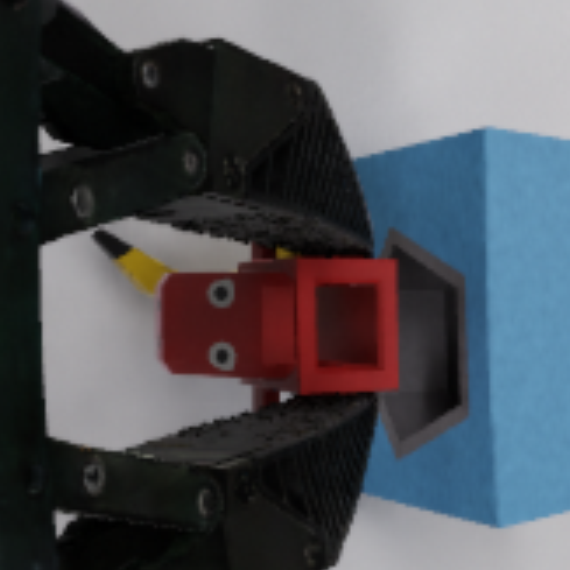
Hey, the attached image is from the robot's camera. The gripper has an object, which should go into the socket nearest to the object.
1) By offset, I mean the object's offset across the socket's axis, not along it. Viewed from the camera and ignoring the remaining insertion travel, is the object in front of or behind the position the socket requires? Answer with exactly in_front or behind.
in_front
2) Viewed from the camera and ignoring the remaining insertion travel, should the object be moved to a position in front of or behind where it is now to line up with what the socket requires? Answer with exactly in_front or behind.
behind
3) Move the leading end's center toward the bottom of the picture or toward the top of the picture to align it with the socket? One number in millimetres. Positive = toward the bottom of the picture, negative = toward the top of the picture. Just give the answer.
5.6
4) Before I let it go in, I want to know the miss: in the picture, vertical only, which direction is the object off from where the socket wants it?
Up
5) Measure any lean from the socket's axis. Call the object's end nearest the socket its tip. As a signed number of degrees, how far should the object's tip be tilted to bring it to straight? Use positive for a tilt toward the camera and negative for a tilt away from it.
-4°
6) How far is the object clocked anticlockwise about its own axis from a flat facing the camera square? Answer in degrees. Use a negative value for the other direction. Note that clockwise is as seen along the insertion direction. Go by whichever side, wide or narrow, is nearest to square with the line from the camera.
-1
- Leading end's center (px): [360, 323]
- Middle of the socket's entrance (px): [416, 344]
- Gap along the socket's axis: 23.7 mm
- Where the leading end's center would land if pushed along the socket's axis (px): [441, 321]
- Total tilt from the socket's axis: 4°
